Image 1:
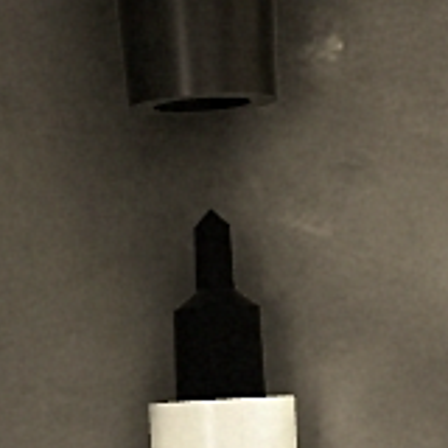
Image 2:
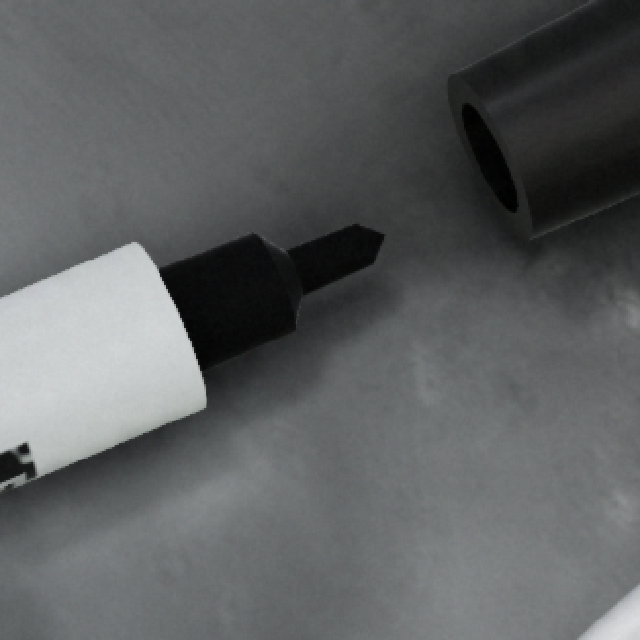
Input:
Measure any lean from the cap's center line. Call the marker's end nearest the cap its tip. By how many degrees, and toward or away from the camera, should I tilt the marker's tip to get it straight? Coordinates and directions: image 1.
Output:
3 degrees, toward the camera.

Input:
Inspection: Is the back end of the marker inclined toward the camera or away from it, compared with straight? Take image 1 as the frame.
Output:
The back end is inclined 3° toward the camera.

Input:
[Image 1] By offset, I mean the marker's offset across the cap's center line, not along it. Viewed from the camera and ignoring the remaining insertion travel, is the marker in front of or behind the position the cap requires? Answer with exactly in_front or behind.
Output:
behind

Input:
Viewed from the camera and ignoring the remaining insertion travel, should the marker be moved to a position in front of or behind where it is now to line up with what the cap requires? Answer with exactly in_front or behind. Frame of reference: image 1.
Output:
in_front

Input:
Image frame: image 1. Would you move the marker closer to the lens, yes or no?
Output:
Yes
